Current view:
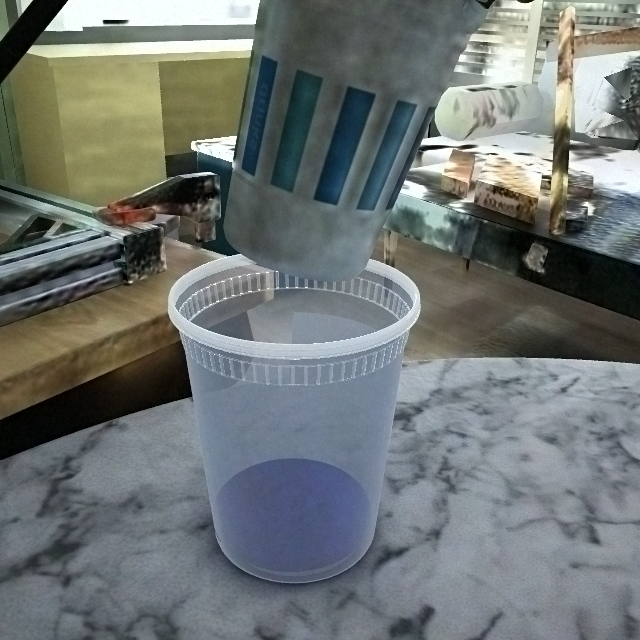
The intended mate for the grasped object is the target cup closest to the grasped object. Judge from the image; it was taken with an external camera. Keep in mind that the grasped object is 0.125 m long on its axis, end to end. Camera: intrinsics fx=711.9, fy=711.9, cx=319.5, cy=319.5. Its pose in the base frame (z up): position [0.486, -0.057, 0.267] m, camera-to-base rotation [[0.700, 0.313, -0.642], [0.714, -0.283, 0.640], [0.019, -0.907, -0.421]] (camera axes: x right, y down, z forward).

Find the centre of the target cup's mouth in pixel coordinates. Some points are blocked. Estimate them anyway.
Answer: [294, 290]

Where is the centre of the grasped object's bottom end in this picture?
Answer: [292, 253]

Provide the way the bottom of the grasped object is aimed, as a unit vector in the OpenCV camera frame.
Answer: [-0.29, 0.88, 0.36]

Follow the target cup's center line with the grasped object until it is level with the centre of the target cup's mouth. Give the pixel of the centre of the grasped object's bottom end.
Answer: [292, 285]

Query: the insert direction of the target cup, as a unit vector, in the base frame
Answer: [0.00, 0.00, -1.00]

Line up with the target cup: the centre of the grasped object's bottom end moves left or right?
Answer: right

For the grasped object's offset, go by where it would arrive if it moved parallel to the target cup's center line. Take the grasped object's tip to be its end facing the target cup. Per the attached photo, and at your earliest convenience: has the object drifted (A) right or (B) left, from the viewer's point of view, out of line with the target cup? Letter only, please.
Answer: B

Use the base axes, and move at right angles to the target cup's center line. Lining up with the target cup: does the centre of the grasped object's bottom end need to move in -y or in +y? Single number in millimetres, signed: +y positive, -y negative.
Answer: -3

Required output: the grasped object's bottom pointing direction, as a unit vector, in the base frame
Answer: [-0.16, -0.23, -0.96]

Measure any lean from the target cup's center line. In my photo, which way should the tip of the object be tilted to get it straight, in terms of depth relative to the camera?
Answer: Away from the camera

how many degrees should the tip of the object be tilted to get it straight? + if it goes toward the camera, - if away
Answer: -2°

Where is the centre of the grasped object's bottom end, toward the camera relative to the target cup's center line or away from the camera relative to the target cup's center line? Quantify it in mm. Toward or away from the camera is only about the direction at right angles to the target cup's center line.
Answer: away, 6 mm

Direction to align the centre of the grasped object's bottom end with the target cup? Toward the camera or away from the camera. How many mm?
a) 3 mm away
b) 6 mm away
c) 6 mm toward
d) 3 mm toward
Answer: c

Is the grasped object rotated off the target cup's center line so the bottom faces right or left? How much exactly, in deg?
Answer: left, 16°

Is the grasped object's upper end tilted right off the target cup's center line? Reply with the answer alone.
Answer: yes
